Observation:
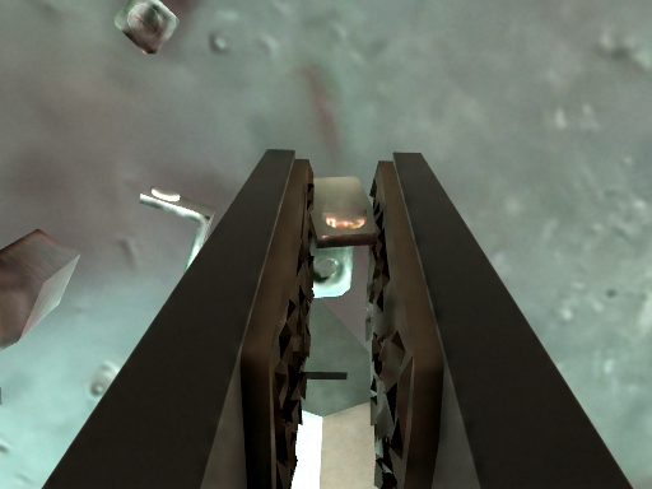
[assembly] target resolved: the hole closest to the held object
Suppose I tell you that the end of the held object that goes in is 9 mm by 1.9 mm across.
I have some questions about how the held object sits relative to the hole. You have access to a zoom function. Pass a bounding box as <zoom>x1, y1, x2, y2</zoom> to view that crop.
<zoom>140, 100, 520, 480</zoom>
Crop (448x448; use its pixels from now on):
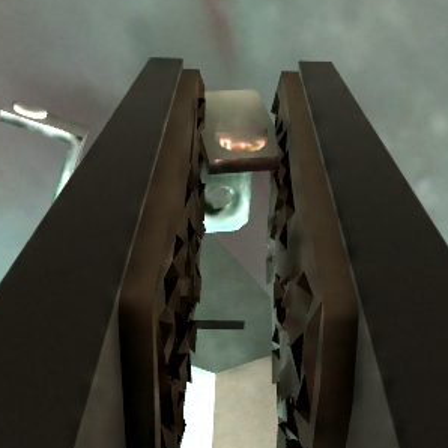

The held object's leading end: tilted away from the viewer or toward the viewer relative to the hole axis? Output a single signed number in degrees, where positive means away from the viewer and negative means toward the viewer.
+20

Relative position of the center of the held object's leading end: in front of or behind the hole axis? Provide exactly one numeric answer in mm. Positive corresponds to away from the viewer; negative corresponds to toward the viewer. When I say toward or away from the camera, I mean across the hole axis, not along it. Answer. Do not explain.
+3.4

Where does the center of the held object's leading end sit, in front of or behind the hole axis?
Behind

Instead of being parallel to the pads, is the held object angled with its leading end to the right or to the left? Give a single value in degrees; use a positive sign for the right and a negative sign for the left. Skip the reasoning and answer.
-3

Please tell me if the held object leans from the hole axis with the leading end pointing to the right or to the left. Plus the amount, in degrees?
Left, 1°

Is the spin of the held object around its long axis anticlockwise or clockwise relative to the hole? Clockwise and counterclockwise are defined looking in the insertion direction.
Anticlockwise

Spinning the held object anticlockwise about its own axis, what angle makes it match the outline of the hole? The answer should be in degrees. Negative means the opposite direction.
-9

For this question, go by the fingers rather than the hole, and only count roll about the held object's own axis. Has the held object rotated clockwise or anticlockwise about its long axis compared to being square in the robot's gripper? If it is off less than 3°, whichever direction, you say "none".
Anticlockwise

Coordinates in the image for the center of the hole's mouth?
(212, 324)

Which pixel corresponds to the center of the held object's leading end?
(215, 227)

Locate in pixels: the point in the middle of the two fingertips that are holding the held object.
(237, 162)

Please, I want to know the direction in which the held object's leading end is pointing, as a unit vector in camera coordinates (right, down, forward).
[-0.06, 0.80, 0.59]

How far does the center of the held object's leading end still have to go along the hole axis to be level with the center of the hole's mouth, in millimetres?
13.9 mm

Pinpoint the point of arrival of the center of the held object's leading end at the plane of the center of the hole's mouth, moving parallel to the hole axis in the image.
(211, 313)
